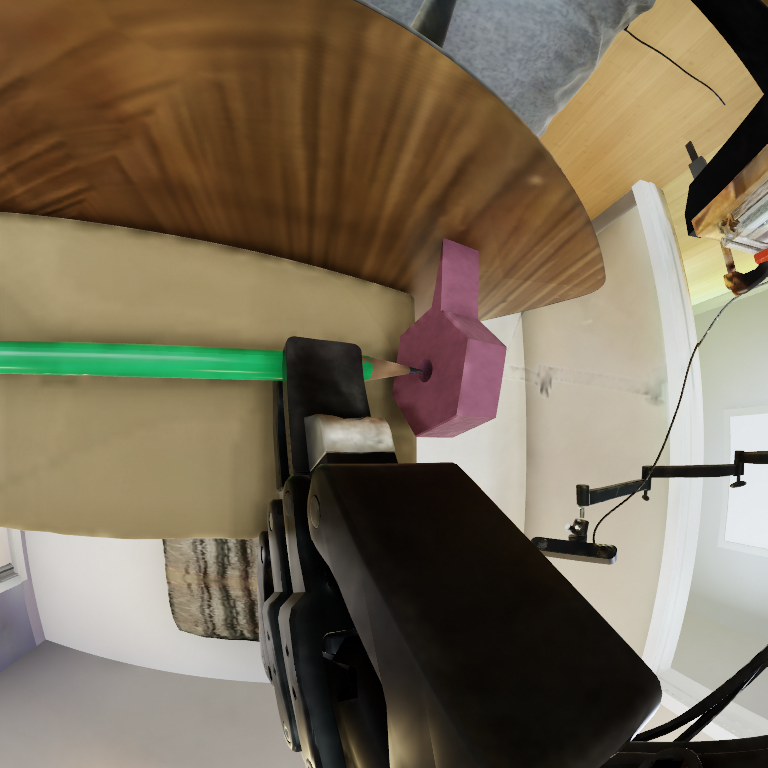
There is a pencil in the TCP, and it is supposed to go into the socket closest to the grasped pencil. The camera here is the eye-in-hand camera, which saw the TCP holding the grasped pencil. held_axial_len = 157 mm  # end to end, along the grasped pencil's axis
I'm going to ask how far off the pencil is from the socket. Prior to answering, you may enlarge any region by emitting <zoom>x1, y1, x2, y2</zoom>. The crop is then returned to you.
<zoom>340, 320, 440, 420</zoom>
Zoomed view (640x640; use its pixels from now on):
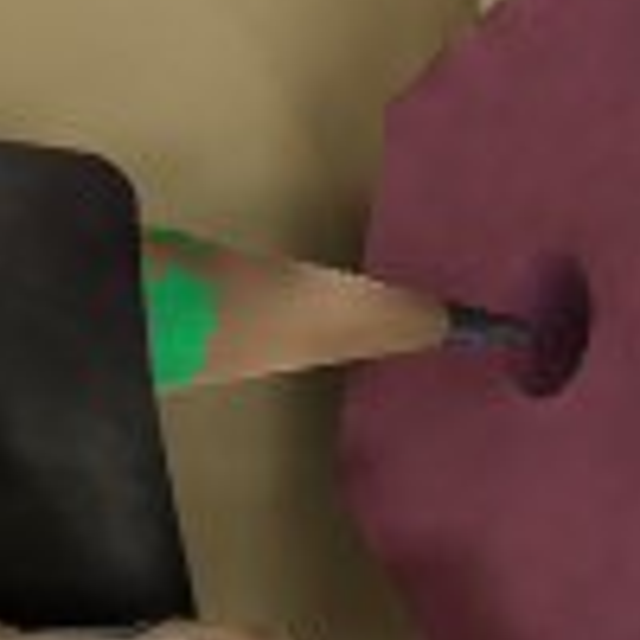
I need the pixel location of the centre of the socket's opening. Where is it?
[545, 323]
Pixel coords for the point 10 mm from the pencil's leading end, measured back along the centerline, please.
[369, 318]
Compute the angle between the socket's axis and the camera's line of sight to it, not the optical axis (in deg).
55
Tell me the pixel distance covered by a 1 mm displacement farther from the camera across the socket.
10.7
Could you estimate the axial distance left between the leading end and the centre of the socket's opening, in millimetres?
1
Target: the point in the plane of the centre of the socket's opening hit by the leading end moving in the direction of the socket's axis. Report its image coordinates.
[548, 329]
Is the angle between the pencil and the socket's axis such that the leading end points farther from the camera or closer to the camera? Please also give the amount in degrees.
2° farther
